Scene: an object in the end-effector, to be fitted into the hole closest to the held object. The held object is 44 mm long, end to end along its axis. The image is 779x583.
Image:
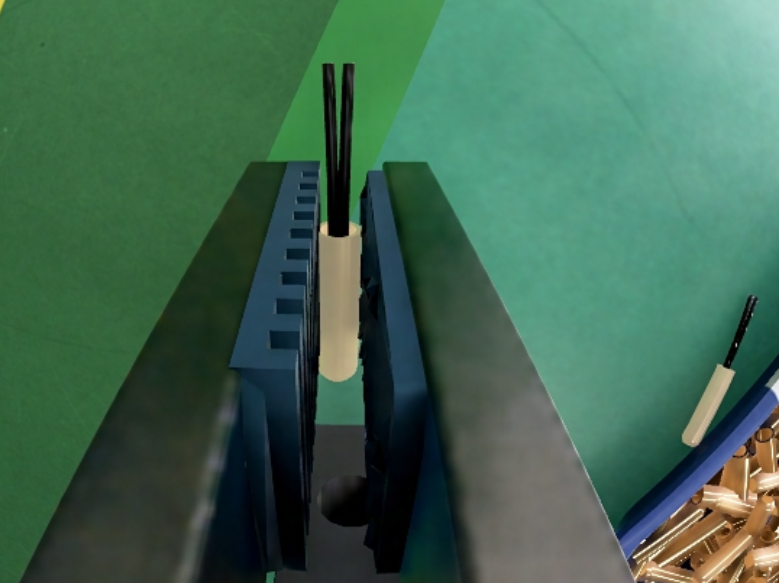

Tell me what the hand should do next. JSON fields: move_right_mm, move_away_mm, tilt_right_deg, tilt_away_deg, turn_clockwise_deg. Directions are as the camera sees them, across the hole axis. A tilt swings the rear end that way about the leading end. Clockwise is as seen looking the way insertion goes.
{"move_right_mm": 2.8, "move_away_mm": -3.1, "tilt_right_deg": 0, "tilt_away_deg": 0, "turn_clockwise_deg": 0}
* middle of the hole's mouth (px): [351, 500]
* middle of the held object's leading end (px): [337, 373]
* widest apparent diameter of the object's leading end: 39 px
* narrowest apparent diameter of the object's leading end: 24 px
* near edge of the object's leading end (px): [336, 385]
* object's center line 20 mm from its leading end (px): [338, 250]
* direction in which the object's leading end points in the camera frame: [0.00, 0.95, 0.31]
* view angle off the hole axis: 38.3°
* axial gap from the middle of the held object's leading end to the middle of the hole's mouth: 25.8 mm
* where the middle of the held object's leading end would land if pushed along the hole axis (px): [335, 486]
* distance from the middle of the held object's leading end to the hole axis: 4.2 mm
